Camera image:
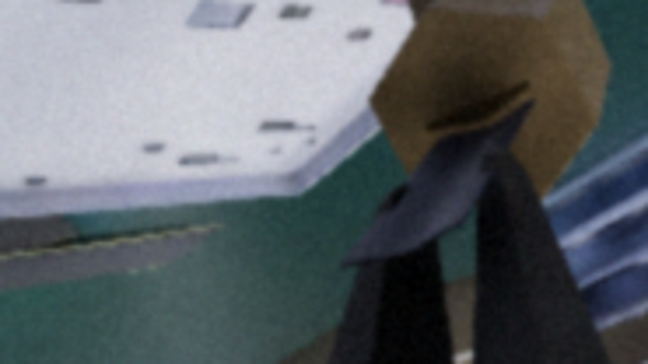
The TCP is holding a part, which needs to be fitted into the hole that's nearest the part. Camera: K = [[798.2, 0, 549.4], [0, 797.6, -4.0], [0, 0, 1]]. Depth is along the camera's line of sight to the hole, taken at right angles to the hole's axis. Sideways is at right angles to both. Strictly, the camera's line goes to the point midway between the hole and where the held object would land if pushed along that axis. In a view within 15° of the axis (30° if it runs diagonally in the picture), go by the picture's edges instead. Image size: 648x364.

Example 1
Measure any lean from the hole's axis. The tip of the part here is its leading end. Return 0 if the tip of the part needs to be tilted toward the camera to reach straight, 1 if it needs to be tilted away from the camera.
1
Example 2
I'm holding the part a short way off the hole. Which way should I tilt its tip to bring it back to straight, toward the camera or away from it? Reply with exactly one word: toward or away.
away
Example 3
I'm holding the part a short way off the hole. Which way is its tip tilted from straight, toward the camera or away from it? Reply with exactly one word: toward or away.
toward
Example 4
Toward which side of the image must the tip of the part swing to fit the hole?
Left
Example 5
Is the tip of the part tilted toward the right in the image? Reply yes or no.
yes
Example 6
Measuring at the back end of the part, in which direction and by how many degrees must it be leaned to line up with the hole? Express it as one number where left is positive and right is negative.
-2°
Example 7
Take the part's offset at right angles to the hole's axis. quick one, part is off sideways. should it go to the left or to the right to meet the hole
to the left
